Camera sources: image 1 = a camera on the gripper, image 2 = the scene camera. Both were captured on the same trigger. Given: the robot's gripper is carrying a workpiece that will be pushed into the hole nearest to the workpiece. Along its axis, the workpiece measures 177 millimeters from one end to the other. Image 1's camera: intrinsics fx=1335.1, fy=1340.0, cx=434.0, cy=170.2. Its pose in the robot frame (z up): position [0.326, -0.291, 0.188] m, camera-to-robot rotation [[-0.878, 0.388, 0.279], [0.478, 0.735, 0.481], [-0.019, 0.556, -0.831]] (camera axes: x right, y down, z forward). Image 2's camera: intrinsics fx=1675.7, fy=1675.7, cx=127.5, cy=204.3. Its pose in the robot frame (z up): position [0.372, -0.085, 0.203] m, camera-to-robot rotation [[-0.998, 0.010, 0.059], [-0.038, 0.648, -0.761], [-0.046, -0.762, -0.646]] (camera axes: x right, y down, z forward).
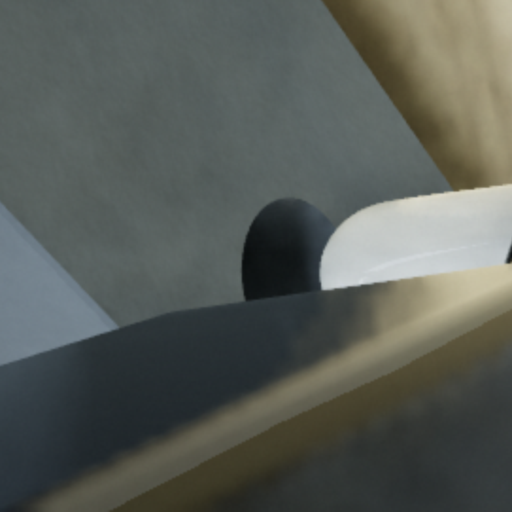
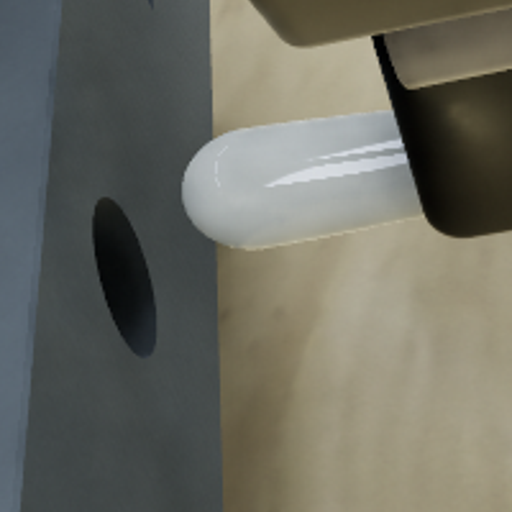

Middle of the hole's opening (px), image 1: (301, 284)
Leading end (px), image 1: (329, 281)
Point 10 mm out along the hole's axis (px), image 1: (376, 272)
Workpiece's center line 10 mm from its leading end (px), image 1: (418, 268)
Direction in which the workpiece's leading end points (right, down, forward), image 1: [-0.88, 0.17, 0.45]
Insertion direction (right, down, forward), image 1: [-0.82, 0.17, 0.55]
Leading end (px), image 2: (184, 198)
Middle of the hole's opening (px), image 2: (125, 277)
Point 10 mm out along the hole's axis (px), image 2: (210, 253)
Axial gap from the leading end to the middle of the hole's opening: 8.9 mm
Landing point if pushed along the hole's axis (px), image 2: (109, 220)
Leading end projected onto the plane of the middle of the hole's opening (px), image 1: (262, 292)

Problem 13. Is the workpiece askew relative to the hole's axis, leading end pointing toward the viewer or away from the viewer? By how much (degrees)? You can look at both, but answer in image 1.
Toward, 7°

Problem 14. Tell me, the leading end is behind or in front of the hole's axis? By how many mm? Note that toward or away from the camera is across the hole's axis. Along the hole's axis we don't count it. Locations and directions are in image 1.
In front, 6.5 mm

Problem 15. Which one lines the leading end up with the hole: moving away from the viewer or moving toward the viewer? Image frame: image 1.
Away

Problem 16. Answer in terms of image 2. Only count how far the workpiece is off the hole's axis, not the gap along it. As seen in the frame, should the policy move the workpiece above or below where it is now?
Below
